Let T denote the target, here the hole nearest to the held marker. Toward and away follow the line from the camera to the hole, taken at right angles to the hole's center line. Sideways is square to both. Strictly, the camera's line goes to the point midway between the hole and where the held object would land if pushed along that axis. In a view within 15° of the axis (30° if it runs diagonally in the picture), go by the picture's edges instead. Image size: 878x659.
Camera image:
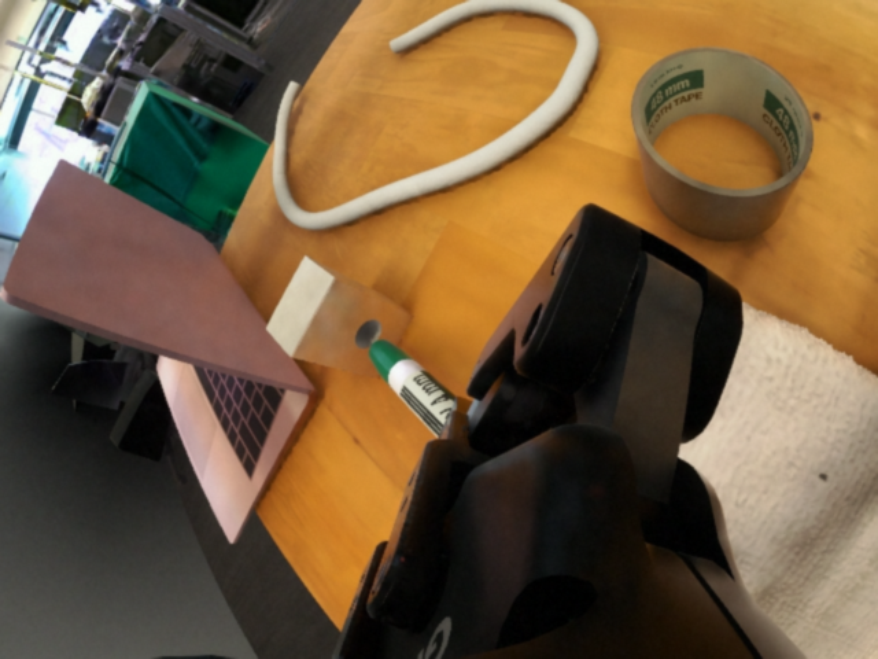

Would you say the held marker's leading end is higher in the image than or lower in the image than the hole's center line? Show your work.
Leading end at (379, 350), hole at (368, 334)
Gap along the axis ≈ 12.0 mm
Pushed straight in, it lands at (366, 339)
Its miss has a component of 5.3 px down in the image
Scale that way ≈ 1.77 px/mm
Offset = 5.3 / 1.77 = 3.0 mm
=> lower
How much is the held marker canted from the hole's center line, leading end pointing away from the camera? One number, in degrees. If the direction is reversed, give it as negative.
+21
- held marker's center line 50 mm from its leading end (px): (419, 392)
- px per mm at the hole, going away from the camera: 1.2
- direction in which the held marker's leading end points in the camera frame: [-0.47, -0.33, 0.82]
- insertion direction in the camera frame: [-0.69, -0.47, 0.55]
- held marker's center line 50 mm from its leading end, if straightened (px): (443, 401)
